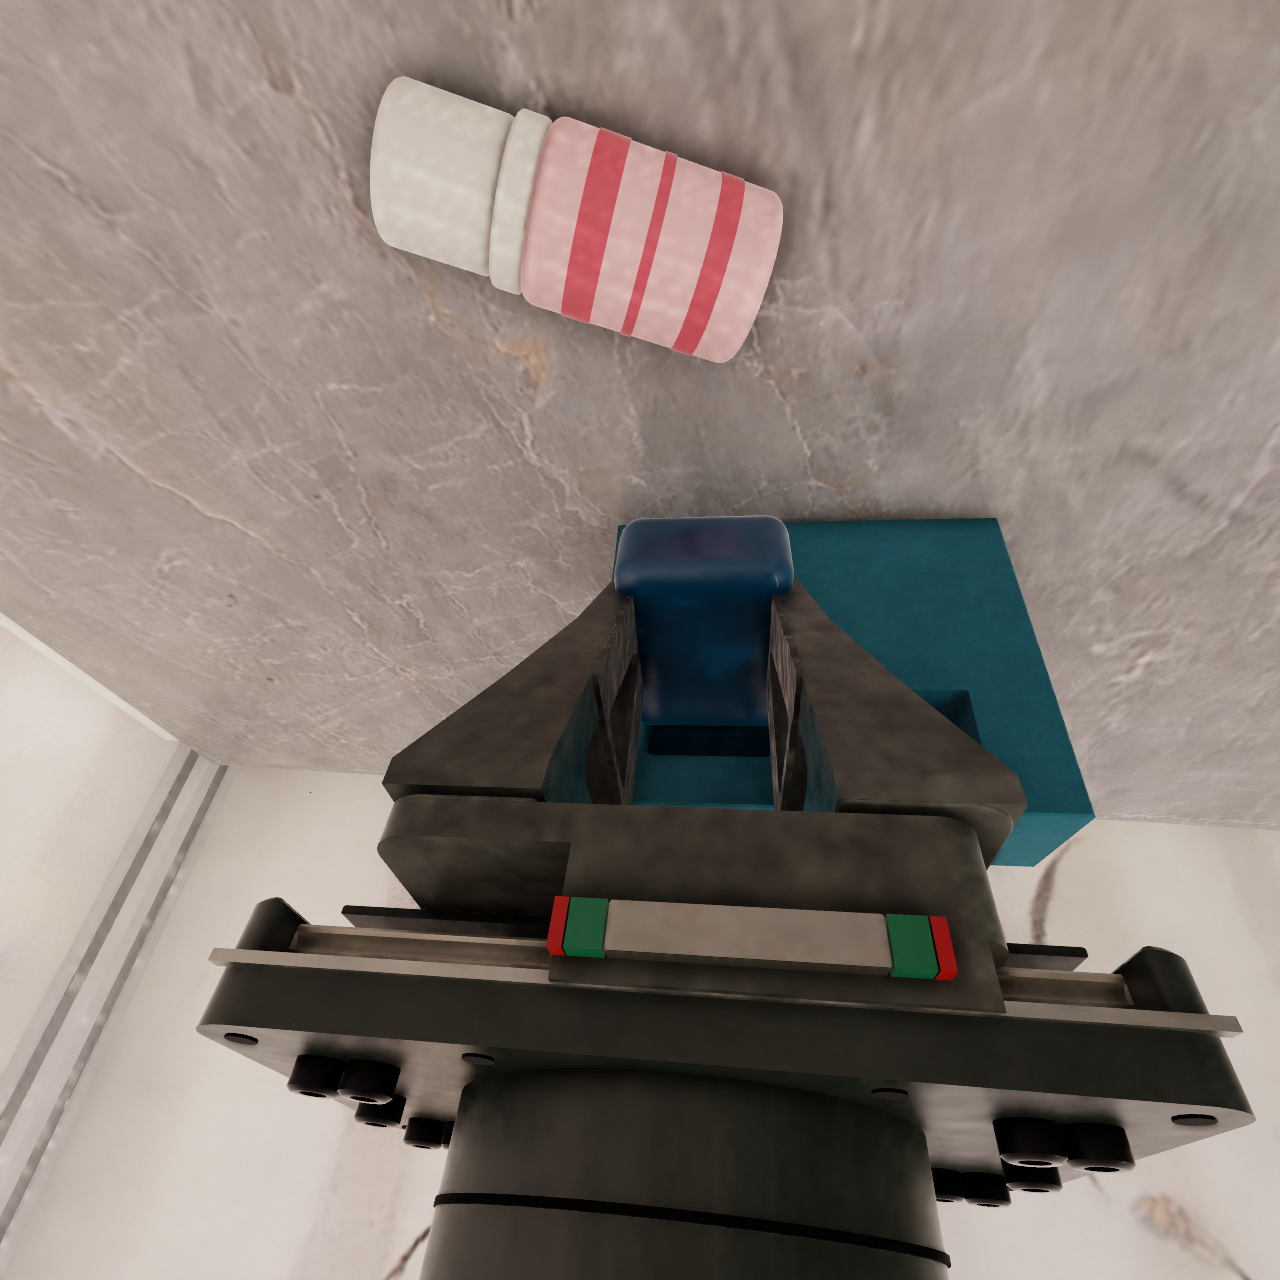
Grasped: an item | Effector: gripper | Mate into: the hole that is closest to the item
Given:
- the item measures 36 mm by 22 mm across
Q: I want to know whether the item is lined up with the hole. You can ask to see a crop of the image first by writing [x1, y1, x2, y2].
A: [470, 380, 870, 780]
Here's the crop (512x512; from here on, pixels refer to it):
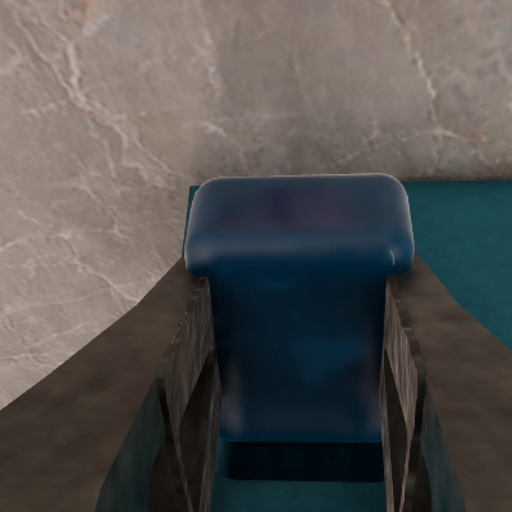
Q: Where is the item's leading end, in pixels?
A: x=302, y=409
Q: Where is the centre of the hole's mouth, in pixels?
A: x=305, y=428
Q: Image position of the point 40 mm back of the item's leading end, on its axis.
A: x=298, y=250
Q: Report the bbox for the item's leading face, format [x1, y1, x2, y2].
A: [215, 374, 390, 448]
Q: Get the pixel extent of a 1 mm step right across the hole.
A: 5.0
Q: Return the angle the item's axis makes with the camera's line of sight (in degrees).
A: 41°
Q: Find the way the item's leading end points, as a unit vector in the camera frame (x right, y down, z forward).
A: [0.08, 0.72, 0.69]
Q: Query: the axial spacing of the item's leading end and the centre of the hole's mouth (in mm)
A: 5.0 mm
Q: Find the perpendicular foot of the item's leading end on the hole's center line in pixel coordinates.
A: x=304, y=416
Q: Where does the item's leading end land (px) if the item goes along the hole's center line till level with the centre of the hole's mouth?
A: x=302, y=421
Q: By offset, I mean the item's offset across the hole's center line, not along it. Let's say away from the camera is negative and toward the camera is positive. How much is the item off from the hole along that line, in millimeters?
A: -1.6 mm
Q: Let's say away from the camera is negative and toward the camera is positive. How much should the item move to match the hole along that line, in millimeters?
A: +1.6 mm
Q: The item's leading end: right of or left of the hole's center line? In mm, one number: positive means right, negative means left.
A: -0.5
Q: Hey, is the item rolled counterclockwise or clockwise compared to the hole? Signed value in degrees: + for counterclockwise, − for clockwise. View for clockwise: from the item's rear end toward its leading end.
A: 0
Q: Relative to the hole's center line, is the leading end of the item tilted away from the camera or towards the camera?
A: Towards
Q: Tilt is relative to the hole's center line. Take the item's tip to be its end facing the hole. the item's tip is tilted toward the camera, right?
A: yes
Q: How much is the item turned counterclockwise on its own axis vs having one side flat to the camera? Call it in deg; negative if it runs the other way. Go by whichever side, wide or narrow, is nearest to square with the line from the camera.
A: -1
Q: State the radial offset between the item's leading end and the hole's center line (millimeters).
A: 1.7 mm
